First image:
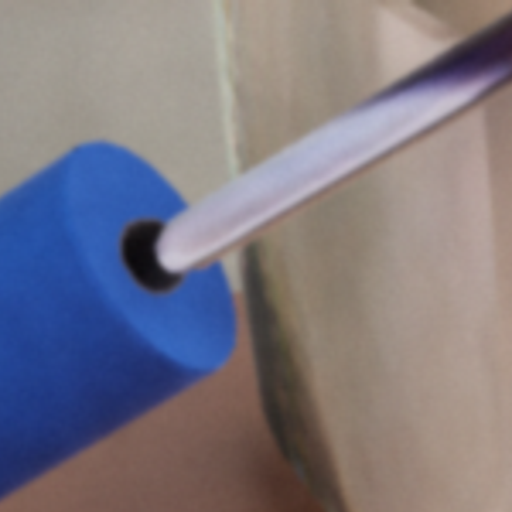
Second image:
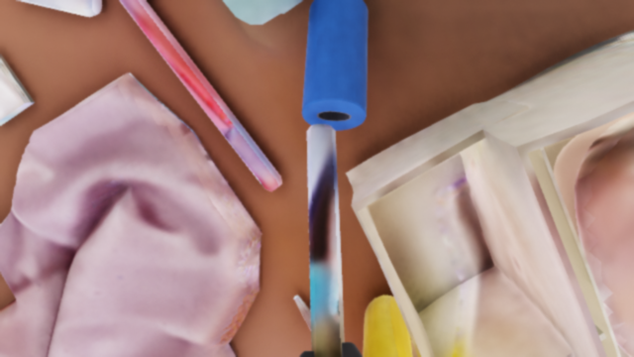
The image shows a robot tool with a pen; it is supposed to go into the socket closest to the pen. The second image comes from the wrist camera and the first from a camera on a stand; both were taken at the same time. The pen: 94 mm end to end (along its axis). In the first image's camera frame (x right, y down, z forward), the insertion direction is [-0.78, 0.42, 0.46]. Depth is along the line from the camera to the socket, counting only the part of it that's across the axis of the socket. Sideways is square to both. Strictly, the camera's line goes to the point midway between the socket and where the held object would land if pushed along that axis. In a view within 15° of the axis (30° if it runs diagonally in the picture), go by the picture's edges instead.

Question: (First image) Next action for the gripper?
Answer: Swing the pen's rear end 4.4° toward the viewer, pivoting on its leading end. Shift the pen 0.6 mm toward the top of the picture and 4.0 mm away from the viewer. Then push it straight in.

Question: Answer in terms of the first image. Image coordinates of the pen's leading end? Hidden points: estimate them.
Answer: (172, 253)

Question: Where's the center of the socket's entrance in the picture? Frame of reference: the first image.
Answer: (154, 255)

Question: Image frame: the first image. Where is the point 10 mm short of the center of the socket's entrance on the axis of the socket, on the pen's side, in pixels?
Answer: (253, 192)

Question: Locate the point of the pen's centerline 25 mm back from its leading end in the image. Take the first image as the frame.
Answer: (443, 84)

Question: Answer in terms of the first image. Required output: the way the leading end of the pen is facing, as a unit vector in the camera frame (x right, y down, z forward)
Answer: [-0.81, 0.44, 0.39]

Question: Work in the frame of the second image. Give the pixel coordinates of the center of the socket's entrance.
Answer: (334, 116)

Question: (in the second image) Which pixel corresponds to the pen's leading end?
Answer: (320, 126)

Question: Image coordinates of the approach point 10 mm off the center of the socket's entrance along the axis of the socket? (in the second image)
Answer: (332, 145)

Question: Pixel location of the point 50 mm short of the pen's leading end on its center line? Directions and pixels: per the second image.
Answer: (325, 290)

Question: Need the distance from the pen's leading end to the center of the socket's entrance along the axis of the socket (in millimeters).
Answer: 3.4 mm

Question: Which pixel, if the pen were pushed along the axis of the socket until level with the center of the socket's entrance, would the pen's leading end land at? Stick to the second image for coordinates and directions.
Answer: (321, 116)

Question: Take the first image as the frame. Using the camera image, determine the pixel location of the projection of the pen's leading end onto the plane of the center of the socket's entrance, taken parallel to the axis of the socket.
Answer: (138, 274)
